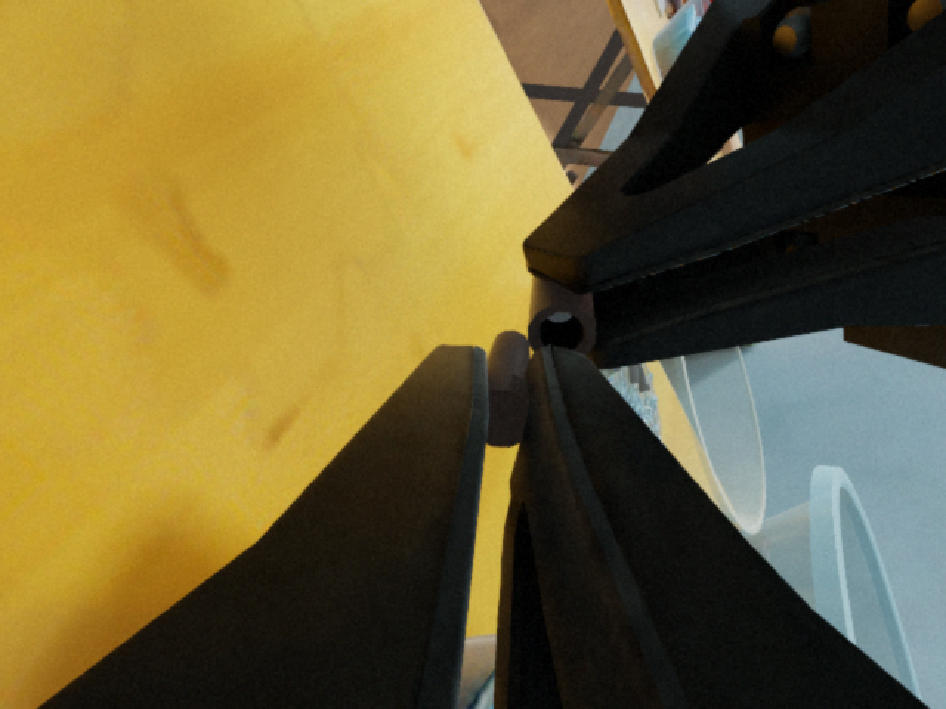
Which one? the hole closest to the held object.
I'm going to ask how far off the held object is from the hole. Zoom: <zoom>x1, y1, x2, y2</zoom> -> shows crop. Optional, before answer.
<zoom>390, 290, 650, 550</zoom>
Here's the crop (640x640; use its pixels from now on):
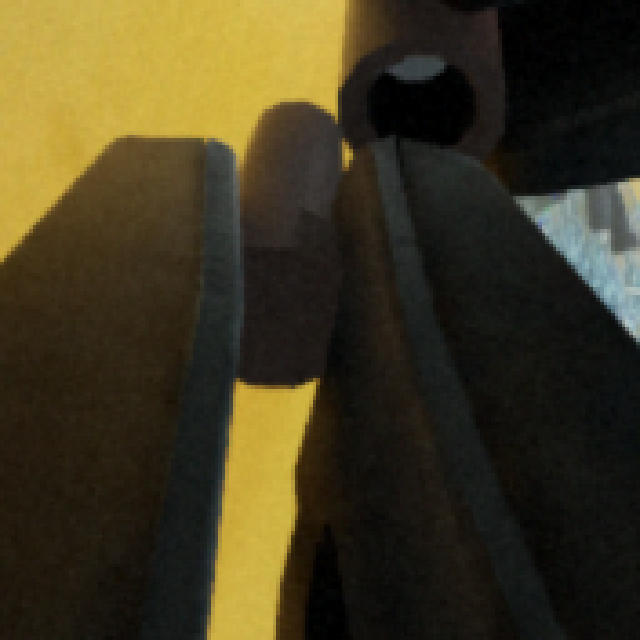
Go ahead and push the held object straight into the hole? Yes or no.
No. Swing the held object's back end 3.6° farther from the camera, pivoting on its leading end. Move the held object 6 mm right. Then push it straight in.
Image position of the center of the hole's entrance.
(420, 113)
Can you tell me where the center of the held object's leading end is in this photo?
(297, 142)
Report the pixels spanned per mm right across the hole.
20.2
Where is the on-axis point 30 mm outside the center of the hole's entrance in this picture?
(421, 545)
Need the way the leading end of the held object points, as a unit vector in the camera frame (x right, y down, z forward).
[0.12, -0.44, 0.89]
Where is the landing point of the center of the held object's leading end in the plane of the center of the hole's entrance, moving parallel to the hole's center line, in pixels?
(302, 109)
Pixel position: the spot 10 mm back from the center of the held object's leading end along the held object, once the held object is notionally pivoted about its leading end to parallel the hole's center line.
(280, 256)
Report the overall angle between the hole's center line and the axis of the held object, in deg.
3.6
